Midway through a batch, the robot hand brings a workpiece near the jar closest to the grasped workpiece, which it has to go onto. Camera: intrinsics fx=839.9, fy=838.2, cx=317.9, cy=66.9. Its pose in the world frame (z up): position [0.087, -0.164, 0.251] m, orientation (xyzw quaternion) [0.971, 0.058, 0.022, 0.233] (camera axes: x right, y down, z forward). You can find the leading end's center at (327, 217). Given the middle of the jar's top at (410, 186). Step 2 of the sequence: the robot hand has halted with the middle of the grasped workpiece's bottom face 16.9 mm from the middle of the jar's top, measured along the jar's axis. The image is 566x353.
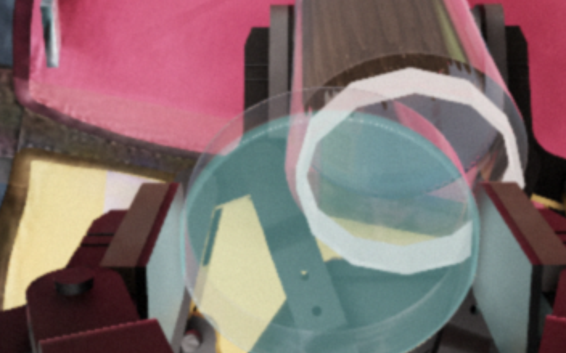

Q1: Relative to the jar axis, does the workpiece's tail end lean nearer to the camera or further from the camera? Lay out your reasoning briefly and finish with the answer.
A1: If it were straight, the workpiece would be seen about 37° from end-on
It's seen about 31° from end-on
Its tail end leans 37 - 31 = 6° nearer to the camera, so its leading end points further from the camera
Answer: nearer
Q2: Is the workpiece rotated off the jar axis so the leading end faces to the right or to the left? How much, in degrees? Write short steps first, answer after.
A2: Leading end at (327, 217)
10 mm back along its center line: (329, 246)
If it were straight, that would be at (329, 250)
The difference has a component of 1.1 px to the right
At about 5.53 px/mm, that's 1.1 / 5.53 = 0.2 mm
Its tail end leans asin(0.2 / 10) = 1° that way, so its leading end points to the left
Answer: 1° left
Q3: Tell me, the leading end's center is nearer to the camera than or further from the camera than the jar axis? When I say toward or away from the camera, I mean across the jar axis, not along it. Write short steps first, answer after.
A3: Leading end at (327, 217), jar at (410, 186)
Gap along the axis ≈ 16.9 mm
Pushed straight on, it lands at (325, 167)
Its miss has a component of 28.8 px nearer to the camera
Scale that way ≈ 3.92 px/mm
Offset = 28.8 / 3.92 = 7.3 mm
Answer: nearer
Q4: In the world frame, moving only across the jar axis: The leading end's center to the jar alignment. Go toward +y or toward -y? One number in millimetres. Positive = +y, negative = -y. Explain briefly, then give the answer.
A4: Move to the right ≈ 17.2 mm, along [0.97, 0.25, 0.00]
Move further from the camera ≈ 7.3 mm, along [0.25, -0.97, 0.00]
y: 17.2 × 0.25 + 7.3 × -0.97 = -2.8 mm
Answer: -2.8
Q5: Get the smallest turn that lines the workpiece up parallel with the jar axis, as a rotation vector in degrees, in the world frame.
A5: [6, 0, 0]
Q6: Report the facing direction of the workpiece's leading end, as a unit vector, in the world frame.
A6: [0.01, -0.10, -0.99]
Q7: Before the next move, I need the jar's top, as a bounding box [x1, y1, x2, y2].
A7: [298, 88, 522, 274]
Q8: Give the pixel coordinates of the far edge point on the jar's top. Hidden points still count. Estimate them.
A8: (418, 273)
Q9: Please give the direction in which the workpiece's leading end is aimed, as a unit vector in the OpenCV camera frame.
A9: [-0.02, -0.36, 0.93]
